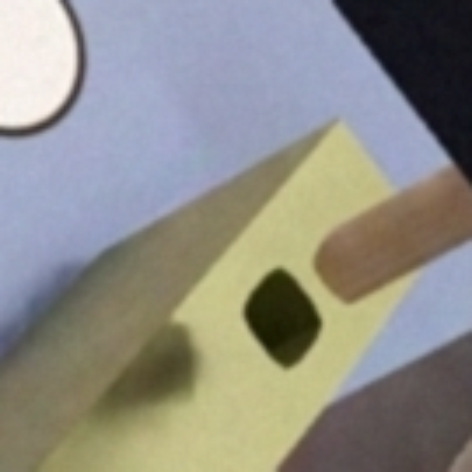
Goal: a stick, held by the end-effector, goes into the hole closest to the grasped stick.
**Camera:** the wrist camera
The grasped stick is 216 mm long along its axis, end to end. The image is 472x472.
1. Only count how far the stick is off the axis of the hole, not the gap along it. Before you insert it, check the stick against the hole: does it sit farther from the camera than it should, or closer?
Closer

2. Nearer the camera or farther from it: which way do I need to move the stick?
Farther from it.

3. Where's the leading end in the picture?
[340, 266]

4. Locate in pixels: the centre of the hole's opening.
[283, 317]

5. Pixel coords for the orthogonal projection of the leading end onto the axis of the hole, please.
[416, 245]

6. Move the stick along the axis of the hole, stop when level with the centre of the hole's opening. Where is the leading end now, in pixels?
[201, 342]
